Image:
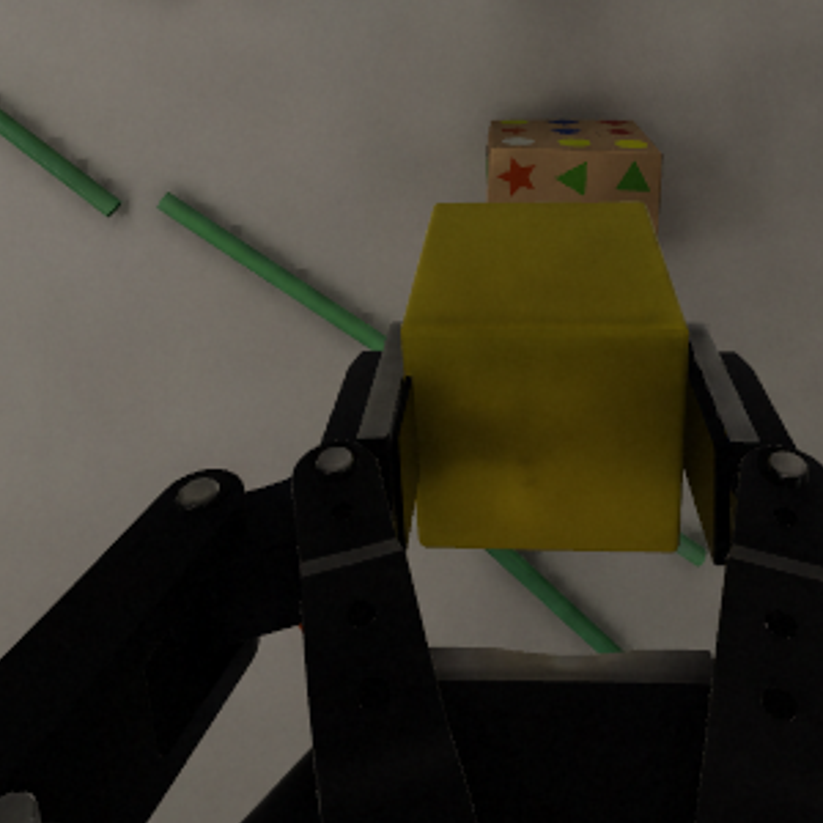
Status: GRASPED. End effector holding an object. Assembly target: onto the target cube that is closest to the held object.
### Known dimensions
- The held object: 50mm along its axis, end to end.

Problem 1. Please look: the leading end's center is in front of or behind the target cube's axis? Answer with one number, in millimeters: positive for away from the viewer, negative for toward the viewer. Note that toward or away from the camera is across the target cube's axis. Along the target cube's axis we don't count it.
-6.1
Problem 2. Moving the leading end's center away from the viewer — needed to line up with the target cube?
Yes
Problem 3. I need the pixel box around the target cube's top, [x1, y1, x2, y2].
[484, 147, 664, 319]
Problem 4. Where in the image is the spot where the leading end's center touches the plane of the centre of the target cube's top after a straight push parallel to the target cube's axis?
(534, 221)
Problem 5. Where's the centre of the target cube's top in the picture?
(572, 234)
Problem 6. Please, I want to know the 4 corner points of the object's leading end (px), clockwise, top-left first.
(432, 200), (646, 198), (640, 378), (443, 377)
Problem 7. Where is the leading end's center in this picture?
(540, 292)
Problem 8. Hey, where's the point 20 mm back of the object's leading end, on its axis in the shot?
(542, 344)
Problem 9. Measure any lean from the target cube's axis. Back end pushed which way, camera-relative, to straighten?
Toward the camera.
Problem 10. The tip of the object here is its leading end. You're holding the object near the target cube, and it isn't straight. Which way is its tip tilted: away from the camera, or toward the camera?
toward
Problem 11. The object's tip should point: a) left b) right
a
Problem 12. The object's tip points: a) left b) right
b
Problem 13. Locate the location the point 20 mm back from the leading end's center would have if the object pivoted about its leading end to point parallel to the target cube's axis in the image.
(543, 329)
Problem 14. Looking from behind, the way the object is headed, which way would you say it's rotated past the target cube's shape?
Counterclockwise.
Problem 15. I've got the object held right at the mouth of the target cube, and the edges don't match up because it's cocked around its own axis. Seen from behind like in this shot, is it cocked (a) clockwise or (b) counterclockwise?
b
